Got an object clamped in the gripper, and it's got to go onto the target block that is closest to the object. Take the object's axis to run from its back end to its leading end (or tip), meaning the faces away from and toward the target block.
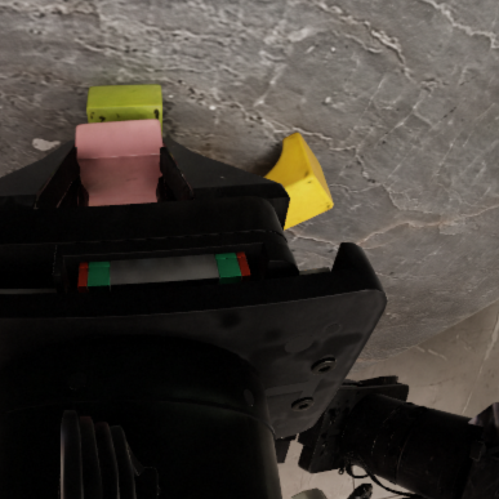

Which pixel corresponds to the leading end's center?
(122, 165)
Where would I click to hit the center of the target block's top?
(127, 161)
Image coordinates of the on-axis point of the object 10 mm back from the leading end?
(123, 187)
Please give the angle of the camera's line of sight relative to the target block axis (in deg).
46
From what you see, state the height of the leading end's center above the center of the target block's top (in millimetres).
10.6
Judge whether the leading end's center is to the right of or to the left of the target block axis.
left
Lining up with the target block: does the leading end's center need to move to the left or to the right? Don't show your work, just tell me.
right
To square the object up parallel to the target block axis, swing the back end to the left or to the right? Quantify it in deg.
4 degrees left
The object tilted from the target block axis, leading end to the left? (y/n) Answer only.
yes
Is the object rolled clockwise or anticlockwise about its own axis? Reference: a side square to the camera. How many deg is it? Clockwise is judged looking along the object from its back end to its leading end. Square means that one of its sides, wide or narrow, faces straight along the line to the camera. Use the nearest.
2 degrees anticlockwise
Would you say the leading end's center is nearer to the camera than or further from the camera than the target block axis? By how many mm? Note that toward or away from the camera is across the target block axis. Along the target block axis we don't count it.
8.6 mm nearer
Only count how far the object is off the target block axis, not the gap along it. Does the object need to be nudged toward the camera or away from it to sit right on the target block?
Away from it
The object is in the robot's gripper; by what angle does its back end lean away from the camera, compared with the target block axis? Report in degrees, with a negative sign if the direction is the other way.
12
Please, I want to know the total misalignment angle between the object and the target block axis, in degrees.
13
